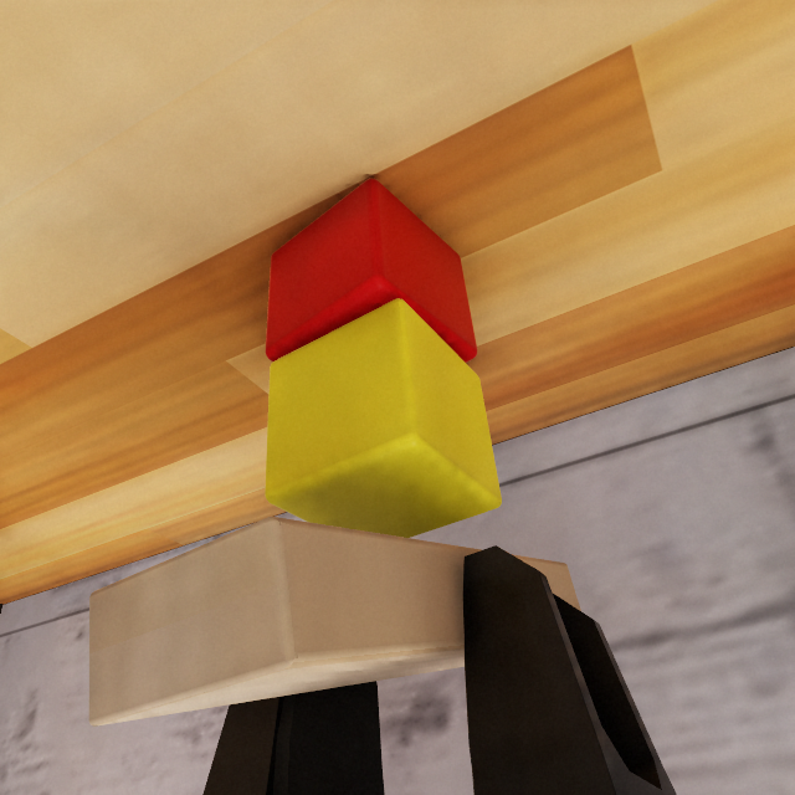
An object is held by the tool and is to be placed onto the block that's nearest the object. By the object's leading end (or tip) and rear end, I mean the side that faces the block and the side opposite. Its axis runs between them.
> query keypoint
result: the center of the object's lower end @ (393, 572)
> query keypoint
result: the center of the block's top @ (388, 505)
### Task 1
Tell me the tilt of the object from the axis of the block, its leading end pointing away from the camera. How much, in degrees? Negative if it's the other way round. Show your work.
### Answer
If it were straight, the object would be seen about 70° from end-on
It's seen about 80° from end-on
Its rear end leans 80 - 70 = 10° further from the camera, so its leading end points nearer to the camera
=> -10

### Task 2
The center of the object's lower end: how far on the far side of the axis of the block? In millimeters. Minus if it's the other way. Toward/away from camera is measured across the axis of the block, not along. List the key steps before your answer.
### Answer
Leading end at (393, 572), block at (388, 505)
Gap along the axis ≈ 10.9 mm
Pushed straight on, it lands at (388, 511)
Its miss has a component of 5.4 px further from the camera
Scale that way ≈ 2.59 px/mm
Offset = 5.4 / 2.59 = 2.1 mm
=> 2.1

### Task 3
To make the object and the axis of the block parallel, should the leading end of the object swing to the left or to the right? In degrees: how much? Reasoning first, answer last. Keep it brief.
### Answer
Leading end at (393, 572)
10 mm back along its center line: (406, 636)
If it were straight, that would be at (398, 635)
The difference has a component of 8.6 px to the right
At about 6.49 px/mm, that's 8.6 / 6.49 = 1.3 mm
Its rear end leans asin(1.3 / 10) = 7° that way, so its leading end points to the left
=> right, 7°

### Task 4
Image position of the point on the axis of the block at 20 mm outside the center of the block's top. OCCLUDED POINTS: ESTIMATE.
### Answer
(397, 626)

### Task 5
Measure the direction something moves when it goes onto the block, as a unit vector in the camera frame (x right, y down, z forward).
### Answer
[-0.08, -0.82, 0.57]

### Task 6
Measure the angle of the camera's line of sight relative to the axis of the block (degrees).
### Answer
64°

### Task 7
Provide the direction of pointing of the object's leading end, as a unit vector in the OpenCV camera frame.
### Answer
[-0.21, -0.89, 0.41]
